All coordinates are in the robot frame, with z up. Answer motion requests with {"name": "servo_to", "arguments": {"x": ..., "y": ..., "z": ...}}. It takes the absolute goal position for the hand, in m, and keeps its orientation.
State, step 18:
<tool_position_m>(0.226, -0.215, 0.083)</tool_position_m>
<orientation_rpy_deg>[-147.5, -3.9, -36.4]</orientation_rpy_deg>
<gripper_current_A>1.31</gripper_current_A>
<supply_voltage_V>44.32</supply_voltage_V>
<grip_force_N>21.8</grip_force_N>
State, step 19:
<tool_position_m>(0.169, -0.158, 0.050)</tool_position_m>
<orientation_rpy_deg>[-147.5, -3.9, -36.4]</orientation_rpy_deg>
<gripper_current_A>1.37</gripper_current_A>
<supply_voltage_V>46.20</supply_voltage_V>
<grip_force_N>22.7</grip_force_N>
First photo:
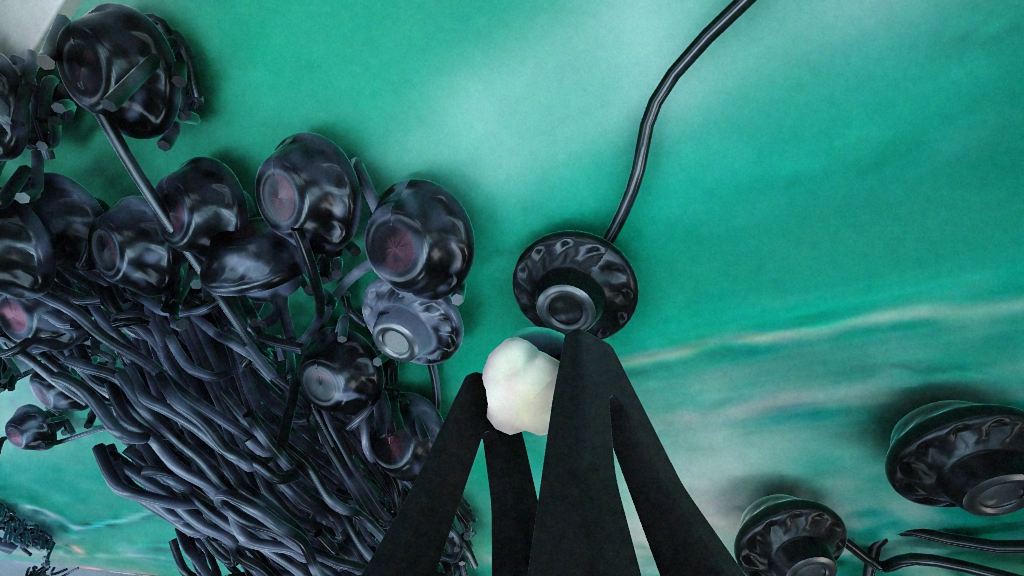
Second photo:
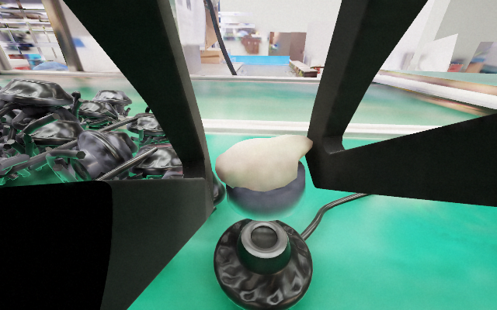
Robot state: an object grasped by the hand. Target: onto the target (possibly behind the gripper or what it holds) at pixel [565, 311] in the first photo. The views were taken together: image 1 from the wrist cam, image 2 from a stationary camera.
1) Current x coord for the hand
0.169 m
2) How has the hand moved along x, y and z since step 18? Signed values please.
(-0.057, 0.057, -0.033)
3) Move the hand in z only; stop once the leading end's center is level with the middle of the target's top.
{"name": "servo_to", "arguments": {"x": 0.169, "y": -0.158, "z": 0.027}}
